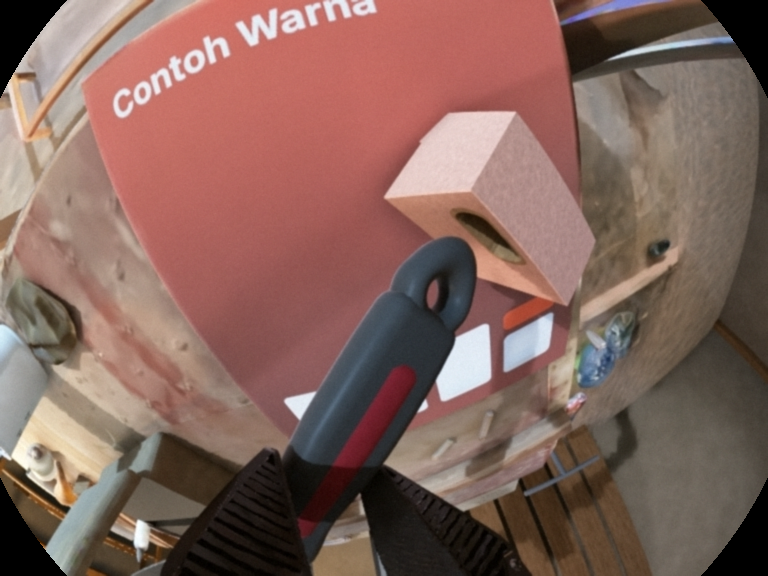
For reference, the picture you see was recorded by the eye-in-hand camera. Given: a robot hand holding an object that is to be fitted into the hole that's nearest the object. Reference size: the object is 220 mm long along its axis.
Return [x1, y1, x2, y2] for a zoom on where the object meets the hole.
[290, 140, 650, 500]
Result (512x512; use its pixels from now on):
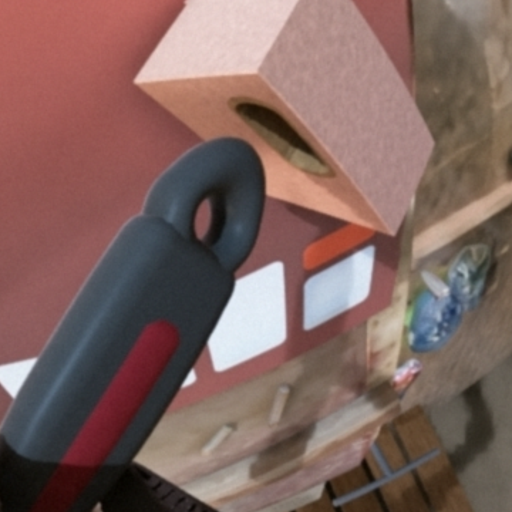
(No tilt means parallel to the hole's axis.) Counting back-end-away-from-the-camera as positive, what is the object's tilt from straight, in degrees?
-10 degrees
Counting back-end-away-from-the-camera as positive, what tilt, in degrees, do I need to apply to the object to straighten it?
10 degrees
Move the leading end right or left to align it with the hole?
right
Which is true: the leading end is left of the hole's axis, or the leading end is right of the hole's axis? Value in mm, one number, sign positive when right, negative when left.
-7
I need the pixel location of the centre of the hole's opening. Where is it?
(283, 139)
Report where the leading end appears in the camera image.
(244, 143)
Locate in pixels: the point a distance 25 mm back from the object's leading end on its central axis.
(193, 237)
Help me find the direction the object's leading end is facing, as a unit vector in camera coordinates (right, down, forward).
[0.51, -0.84, 0.20]
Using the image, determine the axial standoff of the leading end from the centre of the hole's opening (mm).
6 mm
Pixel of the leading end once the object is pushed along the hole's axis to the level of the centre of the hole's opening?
(256, 123)
